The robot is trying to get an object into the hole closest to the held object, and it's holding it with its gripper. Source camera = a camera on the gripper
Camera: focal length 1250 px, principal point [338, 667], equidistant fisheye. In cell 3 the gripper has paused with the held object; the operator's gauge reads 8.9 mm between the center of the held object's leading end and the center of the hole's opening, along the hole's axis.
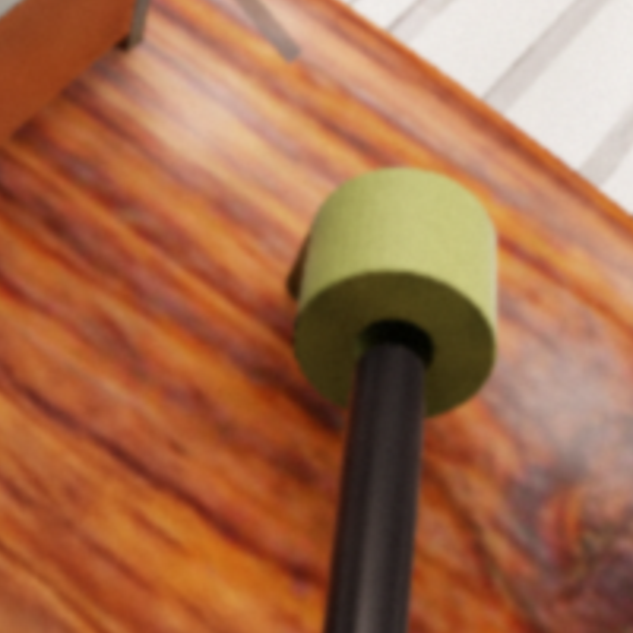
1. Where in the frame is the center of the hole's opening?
[394, 350]
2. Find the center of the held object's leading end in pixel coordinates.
[390, 365]
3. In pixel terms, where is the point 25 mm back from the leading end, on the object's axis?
[383, 437]
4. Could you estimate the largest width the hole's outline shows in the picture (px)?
82
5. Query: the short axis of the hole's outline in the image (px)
61
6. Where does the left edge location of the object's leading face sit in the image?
[358, 362]
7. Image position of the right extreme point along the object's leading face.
[422, 367]
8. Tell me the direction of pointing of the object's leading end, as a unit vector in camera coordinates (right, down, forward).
[0.09, -0.81, 0.58]
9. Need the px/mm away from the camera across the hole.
3.1
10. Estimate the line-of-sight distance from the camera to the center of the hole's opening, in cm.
30.6 cm
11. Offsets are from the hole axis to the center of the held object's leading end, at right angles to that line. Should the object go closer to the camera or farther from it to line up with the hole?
Farther
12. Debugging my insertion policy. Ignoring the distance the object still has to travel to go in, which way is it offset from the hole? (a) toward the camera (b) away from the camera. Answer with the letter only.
a
